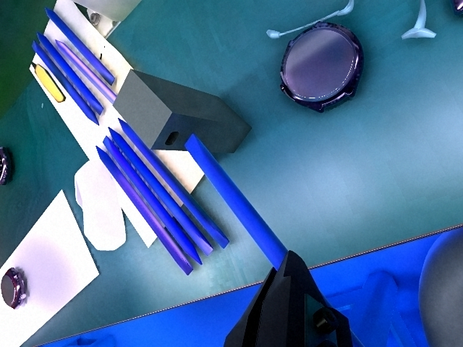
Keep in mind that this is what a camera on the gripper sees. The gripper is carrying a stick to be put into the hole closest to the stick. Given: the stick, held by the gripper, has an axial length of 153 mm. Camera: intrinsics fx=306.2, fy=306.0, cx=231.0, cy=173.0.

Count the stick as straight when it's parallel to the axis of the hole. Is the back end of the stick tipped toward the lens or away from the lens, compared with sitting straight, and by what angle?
Toward the lens, 6.5°
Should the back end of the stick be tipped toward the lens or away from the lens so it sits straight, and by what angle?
Away from the lens, 6.5°
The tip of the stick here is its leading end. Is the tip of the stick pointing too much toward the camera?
No
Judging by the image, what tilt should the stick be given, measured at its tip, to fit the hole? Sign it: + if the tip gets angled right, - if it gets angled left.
-4.6°
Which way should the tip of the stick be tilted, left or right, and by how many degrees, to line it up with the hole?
Left, 4.6 degrees
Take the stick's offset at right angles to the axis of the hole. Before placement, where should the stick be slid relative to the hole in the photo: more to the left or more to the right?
It should be slid more to the left.
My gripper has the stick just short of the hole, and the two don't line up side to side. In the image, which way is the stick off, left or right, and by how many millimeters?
Right, 6.1 mm
